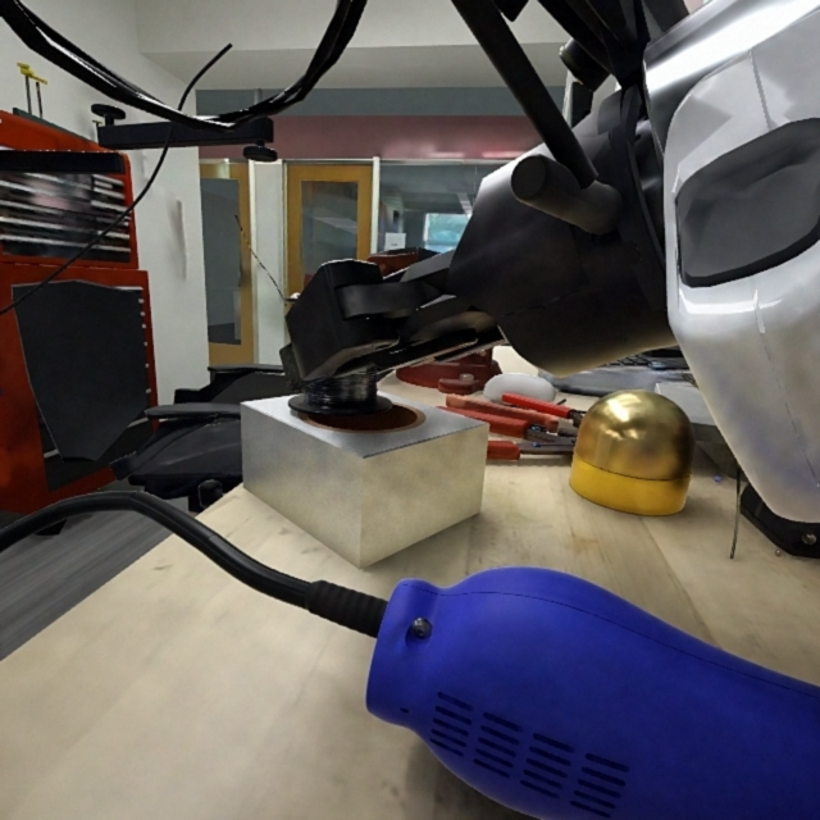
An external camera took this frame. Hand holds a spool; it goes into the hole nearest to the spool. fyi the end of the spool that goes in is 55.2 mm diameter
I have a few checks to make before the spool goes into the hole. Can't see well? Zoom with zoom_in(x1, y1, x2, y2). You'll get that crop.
zoom_in(160, 110, 510, 460)
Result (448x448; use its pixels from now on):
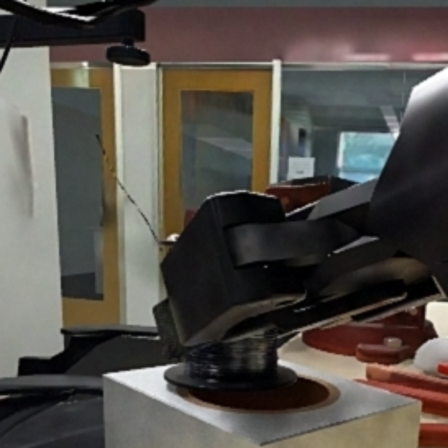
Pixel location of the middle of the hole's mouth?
(259, 389)
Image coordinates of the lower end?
(231, 376)
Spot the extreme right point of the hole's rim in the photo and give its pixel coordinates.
(329, 390)
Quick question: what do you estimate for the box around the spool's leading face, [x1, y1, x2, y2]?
[163, 363, 297, 393]
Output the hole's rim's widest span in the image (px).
142
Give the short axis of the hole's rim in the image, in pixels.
38
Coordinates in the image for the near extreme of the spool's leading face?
(229, 393)
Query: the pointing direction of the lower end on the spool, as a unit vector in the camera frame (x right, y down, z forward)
[-0.04, 0.97, 0.23]
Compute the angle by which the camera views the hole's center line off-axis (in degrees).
74
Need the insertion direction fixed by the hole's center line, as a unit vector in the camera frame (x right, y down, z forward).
[-0.06, 0.96, 0.26]
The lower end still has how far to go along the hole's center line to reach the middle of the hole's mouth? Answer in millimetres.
3.1 mm
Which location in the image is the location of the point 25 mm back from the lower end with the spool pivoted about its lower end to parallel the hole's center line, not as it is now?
(232, 317)
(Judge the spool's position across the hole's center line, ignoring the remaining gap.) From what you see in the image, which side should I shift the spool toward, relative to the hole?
The right
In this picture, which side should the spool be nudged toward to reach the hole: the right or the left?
It should be nudged toward the right.
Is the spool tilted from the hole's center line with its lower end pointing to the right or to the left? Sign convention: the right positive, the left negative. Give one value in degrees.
1
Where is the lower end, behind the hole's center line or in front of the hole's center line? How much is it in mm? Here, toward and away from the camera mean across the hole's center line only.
Hard to tell from this view: probably between 2.0 mm behind and 13.0 mm behind. A closer look or another angle would help.
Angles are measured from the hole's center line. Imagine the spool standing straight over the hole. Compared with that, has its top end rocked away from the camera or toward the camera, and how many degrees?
Away from the camera, 2 degrees.
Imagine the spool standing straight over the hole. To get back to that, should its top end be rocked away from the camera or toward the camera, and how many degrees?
Toward the camera, 2 degrees.
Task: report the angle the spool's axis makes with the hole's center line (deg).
2
